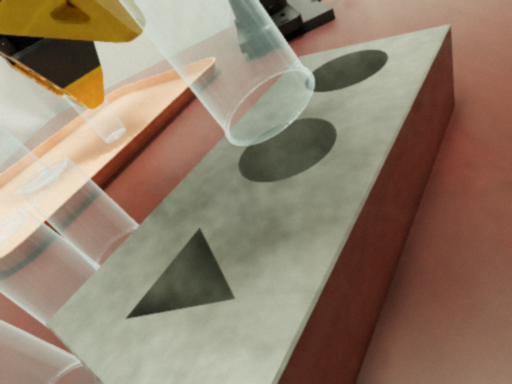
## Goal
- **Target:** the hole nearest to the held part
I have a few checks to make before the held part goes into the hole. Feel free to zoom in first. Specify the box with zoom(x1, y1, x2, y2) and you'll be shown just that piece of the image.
zoom(110, 0, 370, 260)
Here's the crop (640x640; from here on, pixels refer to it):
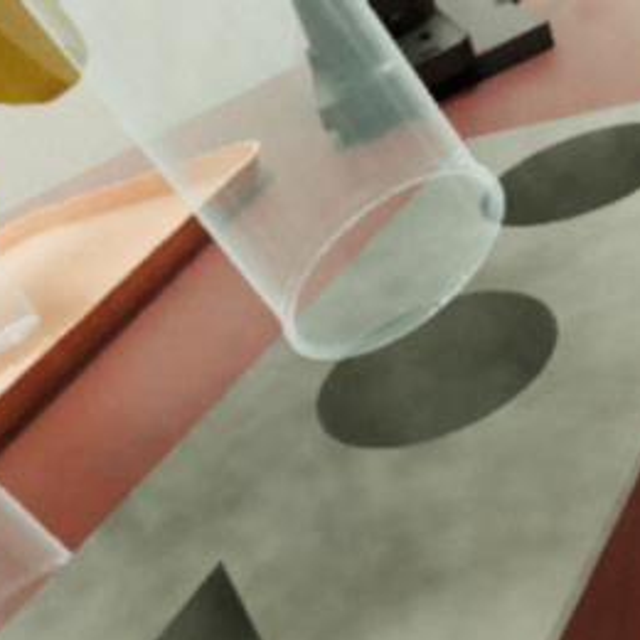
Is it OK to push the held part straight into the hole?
No. Swing the held part's back end 12 deg right and 7 deg away from the camera, pivoting on its lower end. Then guide it straight in.
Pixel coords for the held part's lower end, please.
[389, 262]
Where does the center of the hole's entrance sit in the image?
[430, 363]
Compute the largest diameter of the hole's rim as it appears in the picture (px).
259 px
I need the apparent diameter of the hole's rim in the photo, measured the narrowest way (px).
128 px
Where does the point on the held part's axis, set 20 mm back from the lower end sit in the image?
[290, 130]
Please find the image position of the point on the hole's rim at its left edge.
[316, 414]
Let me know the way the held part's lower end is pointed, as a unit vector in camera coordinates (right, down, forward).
[0.56, 0.55, 0.62]
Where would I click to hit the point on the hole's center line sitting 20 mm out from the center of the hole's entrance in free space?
[374, 230]
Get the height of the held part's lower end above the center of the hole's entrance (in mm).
15.5 mm
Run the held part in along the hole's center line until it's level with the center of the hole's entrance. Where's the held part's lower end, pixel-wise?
[432, 362]
